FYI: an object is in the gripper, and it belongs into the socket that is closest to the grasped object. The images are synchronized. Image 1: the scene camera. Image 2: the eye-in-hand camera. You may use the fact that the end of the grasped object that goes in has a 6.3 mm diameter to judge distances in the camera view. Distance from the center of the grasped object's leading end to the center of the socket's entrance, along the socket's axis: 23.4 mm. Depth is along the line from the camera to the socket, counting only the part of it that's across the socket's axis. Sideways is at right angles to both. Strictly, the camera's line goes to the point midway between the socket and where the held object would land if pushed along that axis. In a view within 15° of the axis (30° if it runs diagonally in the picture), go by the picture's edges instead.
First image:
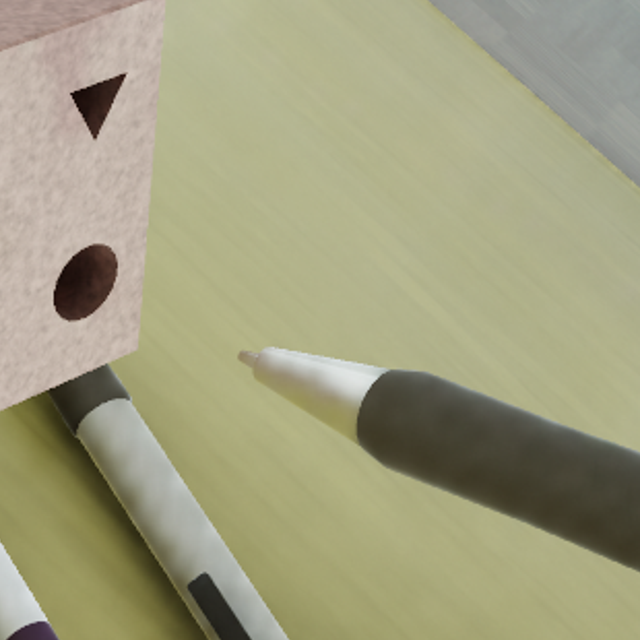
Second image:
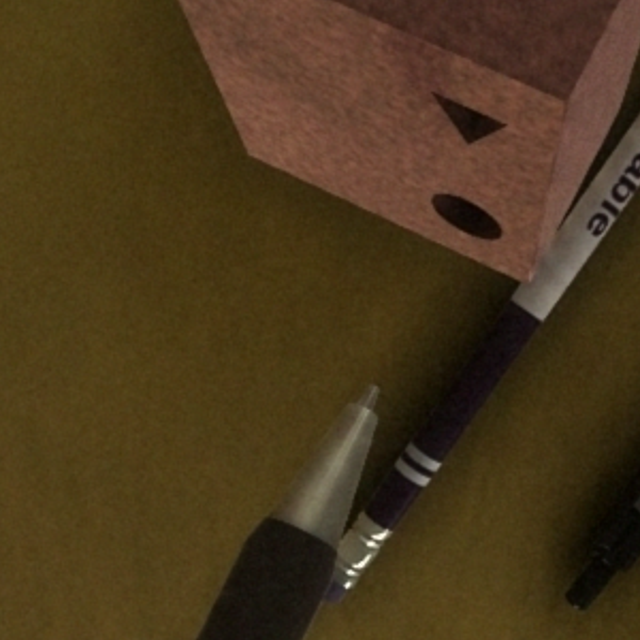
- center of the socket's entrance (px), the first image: (85, 282)
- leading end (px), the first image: (241, 355)
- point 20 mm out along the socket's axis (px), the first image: (213, 363)
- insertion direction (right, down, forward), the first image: [-0.61, -0.44, 0.66]
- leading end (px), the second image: (374, 387)
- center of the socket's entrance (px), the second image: (466, 217)
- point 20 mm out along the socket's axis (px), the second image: (387, 365)
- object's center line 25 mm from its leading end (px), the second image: (275, 590)
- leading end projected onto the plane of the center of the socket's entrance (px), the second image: (469, 208)
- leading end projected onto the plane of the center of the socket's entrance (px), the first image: (89, 260)

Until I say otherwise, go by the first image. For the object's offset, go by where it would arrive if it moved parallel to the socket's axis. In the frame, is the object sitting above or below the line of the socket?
Above

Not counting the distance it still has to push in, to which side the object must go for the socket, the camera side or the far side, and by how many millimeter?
To the far side, 1.5 mm.
